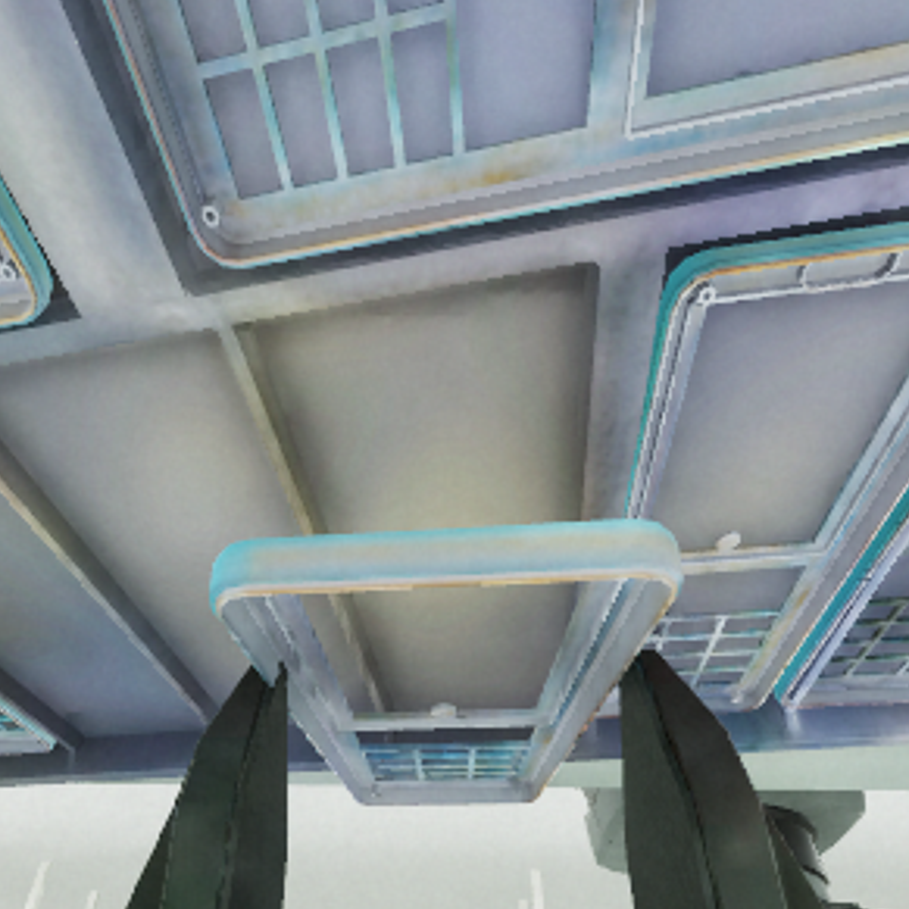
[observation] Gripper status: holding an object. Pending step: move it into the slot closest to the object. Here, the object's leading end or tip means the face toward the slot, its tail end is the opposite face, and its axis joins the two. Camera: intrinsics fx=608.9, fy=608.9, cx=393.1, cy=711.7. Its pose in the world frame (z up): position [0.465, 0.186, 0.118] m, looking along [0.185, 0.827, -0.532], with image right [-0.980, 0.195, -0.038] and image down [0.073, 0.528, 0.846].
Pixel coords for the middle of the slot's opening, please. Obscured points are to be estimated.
(455,595)

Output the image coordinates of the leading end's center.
(443,711)

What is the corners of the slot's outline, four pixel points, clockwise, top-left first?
(228,325), (605,248), (567,728), (393,739)

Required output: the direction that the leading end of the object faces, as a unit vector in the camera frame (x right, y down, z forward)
[0.00, -0.94, 0.33]

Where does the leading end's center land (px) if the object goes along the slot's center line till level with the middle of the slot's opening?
(442,580)

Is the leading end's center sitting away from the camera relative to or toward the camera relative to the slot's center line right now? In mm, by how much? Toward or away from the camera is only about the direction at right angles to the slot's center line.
5.6 mm toward

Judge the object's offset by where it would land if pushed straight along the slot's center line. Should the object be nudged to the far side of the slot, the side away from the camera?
Yes

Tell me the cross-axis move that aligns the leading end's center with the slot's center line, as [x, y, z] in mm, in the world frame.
[-2.6, 6.0, 0.0]

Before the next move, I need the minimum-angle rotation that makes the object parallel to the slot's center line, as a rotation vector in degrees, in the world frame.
[13, 0, 0]

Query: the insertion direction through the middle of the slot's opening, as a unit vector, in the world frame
[0.00, 0.00, -1.00]

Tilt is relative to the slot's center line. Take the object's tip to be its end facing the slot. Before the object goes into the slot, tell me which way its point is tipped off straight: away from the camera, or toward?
Toward

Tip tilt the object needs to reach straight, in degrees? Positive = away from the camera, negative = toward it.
+12.8°

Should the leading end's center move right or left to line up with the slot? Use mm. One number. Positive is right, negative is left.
3.2

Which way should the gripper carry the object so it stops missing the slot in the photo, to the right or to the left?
It should carry it to the right.

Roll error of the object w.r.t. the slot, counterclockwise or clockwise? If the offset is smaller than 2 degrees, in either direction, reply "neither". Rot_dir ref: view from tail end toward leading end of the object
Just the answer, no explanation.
Clockwise

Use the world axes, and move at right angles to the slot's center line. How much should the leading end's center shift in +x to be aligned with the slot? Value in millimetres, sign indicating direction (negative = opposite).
-2.6
